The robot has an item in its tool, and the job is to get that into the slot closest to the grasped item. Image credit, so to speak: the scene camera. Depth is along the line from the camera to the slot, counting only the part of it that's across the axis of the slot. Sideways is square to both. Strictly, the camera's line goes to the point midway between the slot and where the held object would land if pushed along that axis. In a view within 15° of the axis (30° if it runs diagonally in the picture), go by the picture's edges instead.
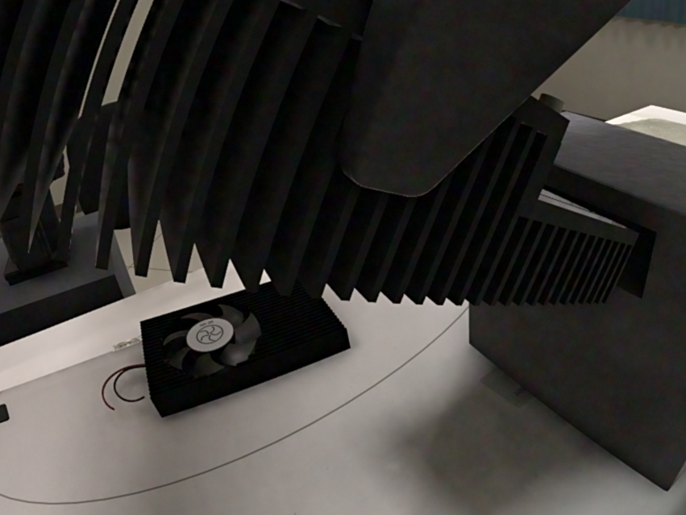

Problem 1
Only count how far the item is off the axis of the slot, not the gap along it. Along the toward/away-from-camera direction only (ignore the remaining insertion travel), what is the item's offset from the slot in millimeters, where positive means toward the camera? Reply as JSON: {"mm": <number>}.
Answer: {"mm": -1}
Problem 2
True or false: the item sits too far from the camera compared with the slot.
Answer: True
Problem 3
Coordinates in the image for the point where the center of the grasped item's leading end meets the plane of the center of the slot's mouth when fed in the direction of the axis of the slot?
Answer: (561, 218)
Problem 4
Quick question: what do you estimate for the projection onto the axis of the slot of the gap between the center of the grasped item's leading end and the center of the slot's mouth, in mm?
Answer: 9
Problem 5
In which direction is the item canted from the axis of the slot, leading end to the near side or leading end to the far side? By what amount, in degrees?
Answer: 22° to the far side
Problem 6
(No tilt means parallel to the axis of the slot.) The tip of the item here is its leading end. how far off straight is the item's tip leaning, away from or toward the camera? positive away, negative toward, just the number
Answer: +22°
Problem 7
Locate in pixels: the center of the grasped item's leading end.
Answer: (541, 226)
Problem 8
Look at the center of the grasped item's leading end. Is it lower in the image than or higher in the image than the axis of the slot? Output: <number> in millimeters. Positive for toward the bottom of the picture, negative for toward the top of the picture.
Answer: -4
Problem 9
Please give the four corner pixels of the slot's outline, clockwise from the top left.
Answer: (505, 167), (656, 232), (641, 299), (503, 224)
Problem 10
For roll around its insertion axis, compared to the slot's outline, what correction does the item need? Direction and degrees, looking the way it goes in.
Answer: Counterclockwise 2°
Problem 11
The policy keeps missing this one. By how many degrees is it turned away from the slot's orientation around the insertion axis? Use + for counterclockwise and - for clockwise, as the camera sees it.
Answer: -2°
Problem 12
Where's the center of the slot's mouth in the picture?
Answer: (568, 228)
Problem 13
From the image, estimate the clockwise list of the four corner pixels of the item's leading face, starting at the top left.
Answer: (488, 164), (639, 233), (606, 303), (465, 220)
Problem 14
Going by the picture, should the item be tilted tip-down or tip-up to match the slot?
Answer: tip-up
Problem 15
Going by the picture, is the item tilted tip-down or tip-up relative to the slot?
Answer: tip-down
